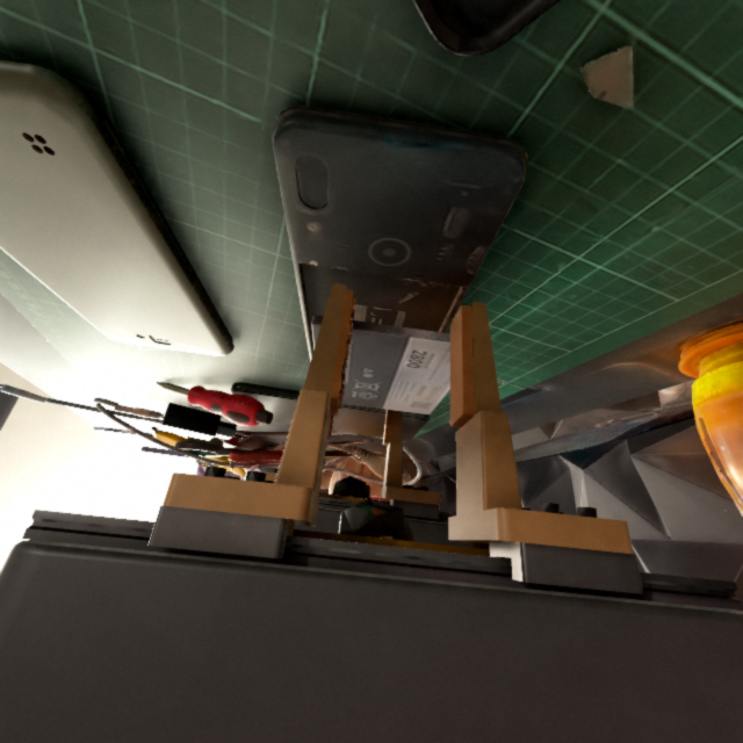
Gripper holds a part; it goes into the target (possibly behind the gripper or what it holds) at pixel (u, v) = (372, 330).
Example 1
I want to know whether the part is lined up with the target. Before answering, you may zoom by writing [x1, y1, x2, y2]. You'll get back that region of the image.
[160, 130, 580, 550]
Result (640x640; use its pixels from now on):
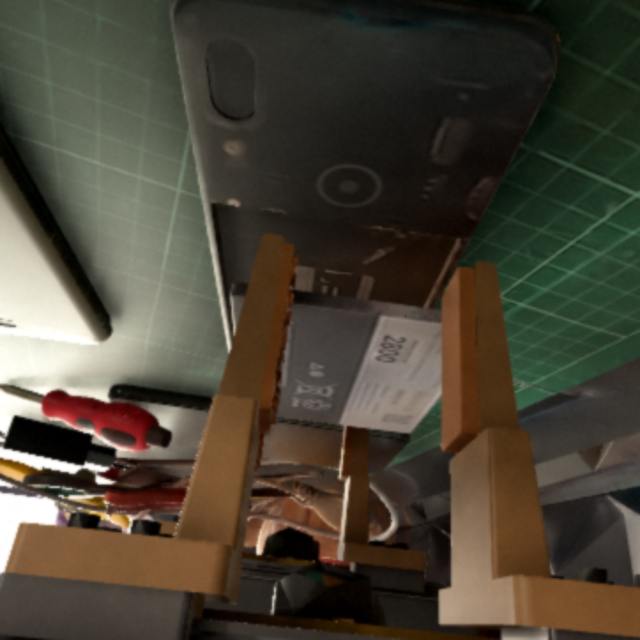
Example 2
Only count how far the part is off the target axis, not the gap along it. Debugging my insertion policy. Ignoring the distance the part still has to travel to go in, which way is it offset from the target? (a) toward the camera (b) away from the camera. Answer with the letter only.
a
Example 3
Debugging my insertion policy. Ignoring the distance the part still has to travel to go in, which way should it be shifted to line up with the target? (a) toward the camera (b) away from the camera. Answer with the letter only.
b
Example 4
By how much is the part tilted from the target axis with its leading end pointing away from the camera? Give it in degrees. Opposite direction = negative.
0
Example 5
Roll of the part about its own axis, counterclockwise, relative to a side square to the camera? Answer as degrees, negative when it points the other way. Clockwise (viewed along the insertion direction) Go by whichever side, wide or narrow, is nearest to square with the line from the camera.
-5
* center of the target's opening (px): (323, 305)
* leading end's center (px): (342, 368)
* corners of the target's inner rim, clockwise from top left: (209, 201), (463, 238), (397, 371), (232, 348)
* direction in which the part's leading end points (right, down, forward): [0.10, -0.90, 0.42]
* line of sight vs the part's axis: 65°
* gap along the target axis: 23 mm
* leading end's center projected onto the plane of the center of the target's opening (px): (349, 300)
